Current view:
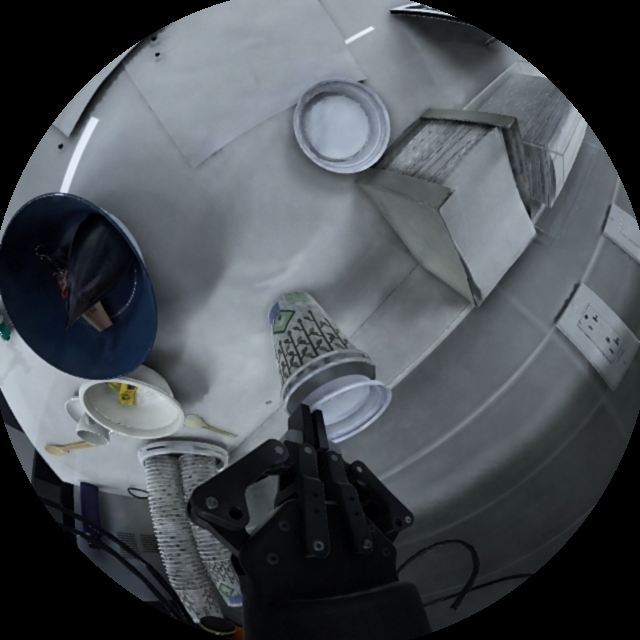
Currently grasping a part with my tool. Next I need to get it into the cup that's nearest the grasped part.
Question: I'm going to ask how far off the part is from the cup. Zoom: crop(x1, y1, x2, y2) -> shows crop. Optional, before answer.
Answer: crop(230, 320, 400, 490)
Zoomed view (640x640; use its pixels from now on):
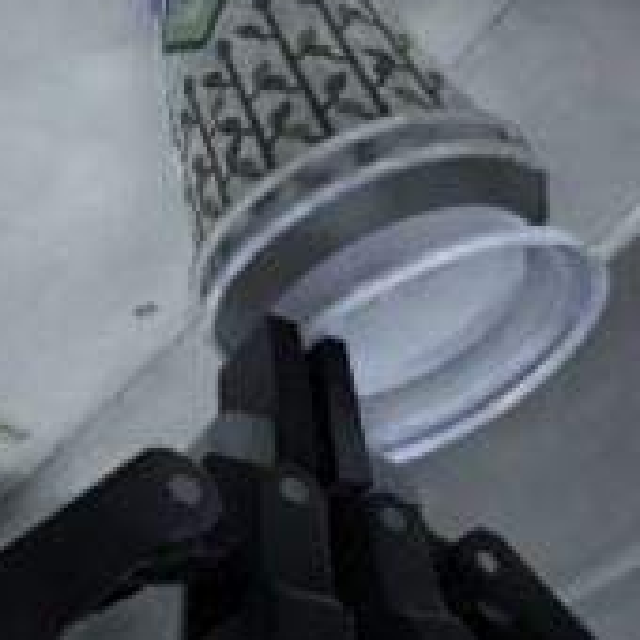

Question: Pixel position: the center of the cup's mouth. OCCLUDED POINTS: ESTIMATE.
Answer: (387, 279)

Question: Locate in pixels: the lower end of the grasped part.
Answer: (397, 311)

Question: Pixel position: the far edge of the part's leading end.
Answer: (425, 364)

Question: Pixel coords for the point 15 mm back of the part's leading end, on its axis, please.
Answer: (425, 361)

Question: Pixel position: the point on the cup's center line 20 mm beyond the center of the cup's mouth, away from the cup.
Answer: (424, 350)

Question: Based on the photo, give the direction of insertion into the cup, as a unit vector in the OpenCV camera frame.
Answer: [-0.37, -0.62, 0.69]

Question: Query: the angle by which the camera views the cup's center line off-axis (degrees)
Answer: 64 degrees

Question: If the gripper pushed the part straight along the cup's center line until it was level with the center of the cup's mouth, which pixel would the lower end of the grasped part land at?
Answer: (388, 293)

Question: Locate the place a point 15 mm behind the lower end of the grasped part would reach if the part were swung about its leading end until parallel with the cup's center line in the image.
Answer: (424, 363)

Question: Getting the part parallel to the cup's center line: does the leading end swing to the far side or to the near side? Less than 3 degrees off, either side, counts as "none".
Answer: Near side

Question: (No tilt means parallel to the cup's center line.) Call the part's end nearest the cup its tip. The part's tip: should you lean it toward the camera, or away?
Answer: toward

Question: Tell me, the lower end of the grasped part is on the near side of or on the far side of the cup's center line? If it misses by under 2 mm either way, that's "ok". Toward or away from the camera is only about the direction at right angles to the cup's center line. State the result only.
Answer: Far side

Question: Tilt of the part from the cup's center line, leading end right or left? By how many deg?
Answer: Left, 2 degrees

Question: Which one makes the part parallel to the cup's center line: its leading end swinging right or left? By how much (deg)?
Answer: Right, 2 degrees
